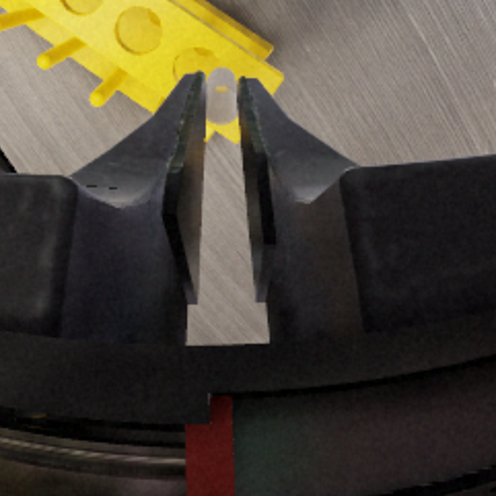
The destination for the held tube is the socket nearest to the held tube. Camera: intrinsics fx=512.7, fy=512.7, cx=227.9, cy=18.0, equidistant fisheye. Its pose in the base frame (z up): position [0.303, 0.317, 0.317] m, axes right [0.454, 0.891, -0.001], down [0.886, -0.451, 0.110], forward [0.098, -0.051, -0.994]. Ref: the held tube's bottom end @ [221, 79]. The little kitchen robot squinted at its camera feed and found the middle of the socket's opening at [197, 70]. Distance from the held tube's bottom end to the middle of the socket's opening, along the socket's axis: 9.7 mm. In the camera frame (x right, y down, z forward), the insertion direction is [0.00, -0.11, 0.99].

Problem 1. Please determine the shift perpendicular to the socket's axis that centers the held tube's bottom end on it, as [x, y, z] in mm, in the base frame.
[-6.6, -9.0, 0.0]
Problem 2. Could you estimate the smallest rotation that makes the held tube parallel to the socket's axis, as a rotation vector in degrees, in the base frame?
[4, 7, 0]
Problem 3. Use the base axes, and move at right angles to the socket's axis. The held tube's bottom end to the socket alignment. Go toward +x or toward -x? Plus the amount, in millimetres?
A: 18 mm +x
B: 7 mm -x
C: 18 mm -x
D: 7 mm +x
B
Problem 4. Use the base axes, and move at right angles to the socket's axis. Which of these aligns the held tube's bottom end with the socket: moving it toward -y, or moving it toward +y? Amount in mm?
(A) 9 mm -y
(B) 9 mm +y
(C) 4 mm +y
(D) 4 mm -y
A
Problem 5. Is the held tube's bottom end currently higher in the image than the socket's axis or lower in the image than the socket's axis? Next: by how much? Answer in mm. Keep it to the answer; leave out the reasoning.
Lower, 2 mm
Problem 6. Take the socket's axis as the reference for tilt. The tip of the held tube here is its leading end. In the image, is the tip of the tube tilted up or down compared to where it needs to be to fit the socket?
down
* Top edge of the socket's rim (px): [197, 46]
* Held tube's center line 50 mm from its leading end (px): [221, 93]
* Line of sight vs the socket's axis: 13 degrees
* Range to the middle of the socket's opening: 23.1 cm
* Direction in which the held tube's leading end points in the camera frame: [-0.01, 0.02, 1.00]
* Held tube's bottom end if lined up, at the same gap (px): [196, 75]
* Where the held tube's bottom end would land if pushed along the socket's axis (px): [222, 74]
